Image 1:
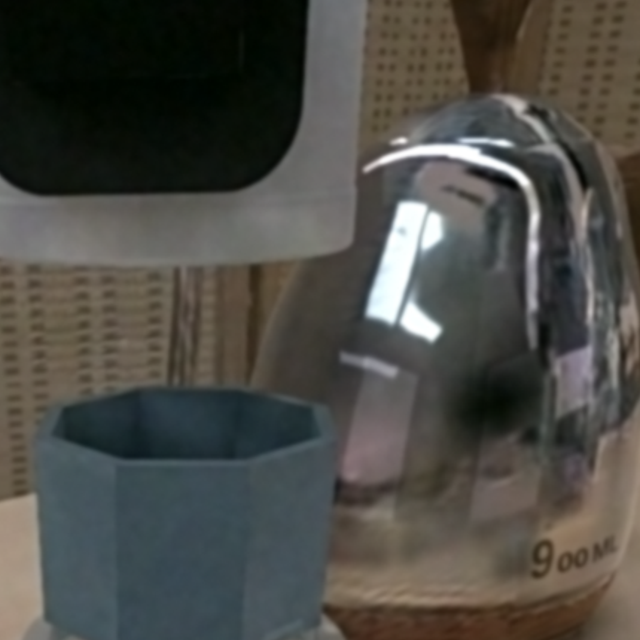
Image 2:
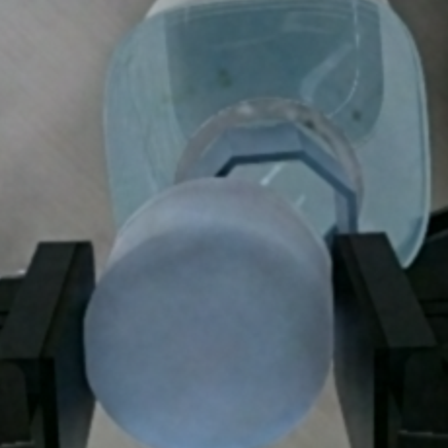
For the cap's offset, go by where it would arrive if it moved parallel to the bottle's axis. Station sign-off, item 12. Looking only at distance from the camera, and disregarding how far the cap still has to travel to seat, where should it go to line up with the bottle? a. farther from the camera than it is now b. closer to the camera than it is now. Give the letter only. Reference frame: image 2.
b
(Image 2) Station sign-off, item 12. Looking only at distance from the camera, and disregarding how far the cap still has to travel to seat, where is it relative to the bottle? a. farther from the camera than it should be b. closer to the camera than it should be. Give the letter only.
a
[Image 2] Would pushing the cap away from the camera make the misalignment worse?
Yes
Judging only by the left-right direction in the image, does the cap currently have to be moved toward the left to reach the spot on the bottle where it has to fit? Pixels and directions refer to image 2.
No
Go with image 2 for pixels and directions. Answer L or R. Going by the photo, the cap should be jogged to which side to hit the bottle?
R
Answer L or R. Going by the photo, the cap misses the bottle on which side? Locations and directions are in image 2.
L
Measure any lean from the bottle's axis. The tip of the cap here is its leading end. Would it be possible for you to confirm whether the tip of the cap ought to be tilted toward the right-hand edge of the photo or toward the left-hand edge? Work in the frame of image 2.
It ought to be tilted toward the left-hand edge.
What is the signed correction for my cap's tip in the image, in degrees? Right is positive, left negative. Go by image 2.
-2°
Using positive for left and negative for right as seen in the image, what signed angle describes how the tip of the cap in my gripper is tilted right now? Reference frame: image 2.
-2°
